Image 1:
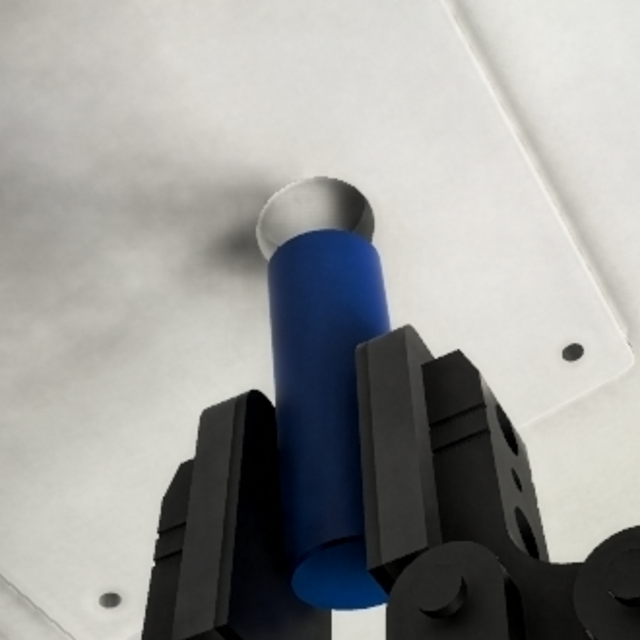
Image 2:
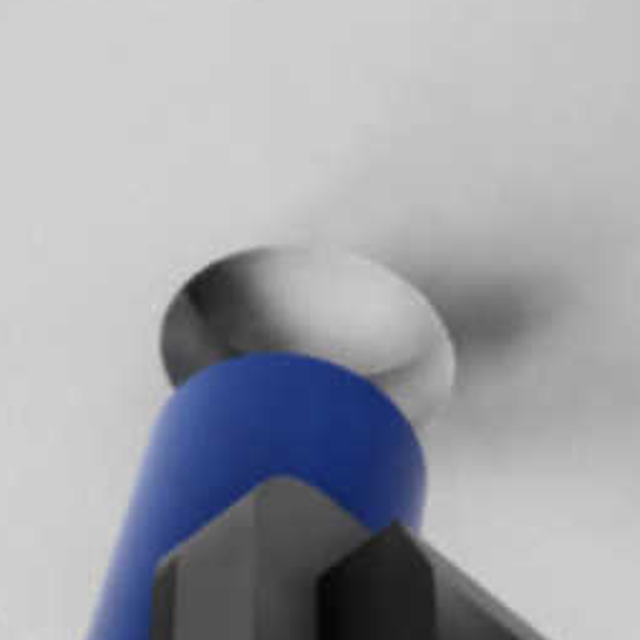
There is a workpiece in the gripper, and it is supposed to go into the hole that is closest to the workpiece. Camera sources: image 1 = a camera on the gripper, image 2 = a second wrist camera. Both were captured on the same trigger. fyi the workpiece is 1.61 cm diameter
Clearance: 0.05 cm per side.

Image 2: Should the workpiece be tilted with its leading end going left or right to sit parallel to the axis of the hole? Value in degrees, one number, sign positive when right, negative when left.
-2
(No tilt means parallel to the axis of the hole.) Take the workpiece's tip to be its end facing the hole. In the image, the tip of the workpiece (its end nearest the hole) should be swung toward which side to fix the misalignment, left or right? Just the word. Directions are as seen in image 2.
left
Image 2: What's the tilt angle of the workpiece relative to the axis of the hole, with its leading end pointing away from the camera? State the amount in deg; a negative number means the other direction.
13
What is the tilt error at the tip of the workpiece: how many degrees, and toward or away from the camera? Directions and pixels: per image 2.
13° away from the camera
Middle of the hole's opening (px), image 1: (316, 229)
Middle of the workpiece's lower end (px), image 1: (324, 267)
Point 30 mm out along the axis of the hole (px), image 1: (347, 350)
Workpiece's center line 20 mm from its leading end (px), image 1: (336, 377)
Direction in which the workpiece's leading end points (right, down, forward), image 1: [-0.15, -0.71, 0.69]
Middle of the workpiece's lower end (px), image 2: (286, 472)
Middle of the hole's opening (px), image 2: (306, 358)
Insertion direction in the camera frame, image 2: [0.12, -0.74, 0.66]
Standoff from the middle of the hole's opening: 9.8 mm
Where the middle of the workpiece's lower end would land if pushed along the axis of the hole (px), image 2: (306, 353)
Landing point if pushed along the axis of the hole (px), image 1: (315, 231)
